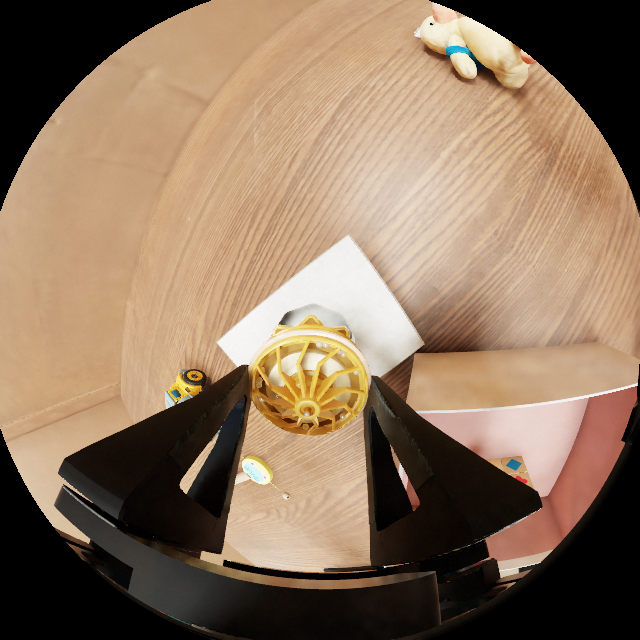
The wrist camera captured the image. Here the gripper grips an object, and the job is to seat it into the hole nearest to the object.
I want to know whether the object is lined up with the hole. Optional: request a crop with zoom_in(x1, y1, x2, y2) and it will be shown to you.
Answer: zoom_in(200, 250, 370, 420)
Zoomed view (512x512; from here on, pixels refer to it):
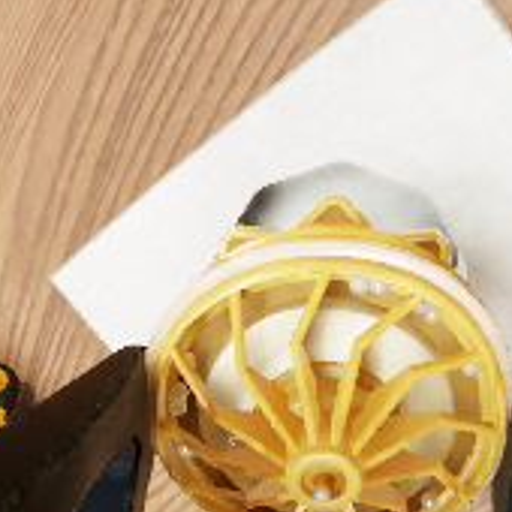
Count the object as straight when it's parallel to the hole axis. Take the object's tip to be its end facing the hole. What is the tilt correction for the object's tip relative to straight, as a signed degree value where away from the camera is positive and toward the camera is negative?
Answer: +4°
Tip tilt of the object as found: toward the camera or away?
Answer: As found, the tip is tilted 4° toward the camera.
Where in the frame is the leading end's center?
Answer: (332, 345)
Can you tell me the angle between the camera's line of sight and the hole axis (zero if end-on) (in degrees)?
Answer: 19
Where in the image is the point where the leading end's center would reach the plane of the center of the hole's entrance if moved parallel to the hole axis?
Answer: (337, 289)
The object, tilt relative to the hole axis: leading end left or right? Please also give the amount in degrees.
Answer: 0°
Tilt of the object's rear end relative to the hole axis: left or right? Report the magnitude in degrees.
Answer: 0°
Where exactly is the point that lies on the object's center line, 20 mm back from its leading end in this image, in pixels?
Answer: (326, 410)
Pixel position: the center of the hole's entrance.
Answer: (339, 288)
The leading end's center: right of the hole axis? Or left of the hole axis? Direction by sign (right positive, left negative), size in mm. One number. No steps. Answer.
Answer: -0.4
